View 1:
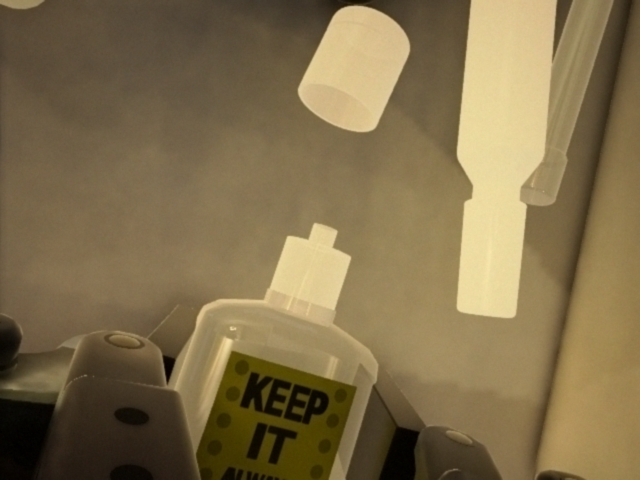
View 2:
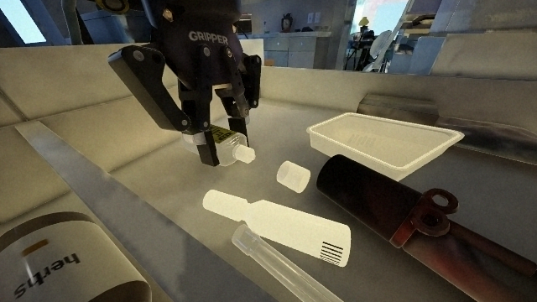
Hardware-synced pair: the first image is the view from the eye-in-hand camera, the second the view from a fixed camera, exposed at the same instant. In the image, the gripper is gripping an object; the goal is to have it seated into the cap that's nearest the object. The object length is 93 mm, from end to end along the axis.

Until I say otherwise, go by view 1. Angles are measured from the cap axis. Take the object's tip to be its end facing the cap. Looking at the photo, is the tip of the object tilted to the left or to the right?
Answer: To the left.
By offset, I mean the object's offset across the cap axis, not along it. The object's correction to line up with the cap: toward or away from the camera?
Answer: Away
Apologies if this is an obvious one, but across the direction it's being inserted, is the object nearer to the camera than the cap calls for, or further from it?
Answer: nearer
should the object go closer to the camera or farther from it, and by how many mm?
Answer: farther from the camera, 6.2 mm
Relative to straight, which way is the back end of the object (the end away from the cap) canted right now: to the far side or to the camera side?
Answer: Far side
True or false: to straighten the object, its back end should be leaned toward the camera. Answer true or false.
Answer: true
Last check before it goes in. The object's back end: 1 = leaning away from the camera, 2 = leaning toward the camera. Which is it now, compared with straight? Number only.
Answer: 1
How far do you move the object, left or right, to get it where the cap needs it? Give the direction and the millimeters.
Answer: 9.9 mm left
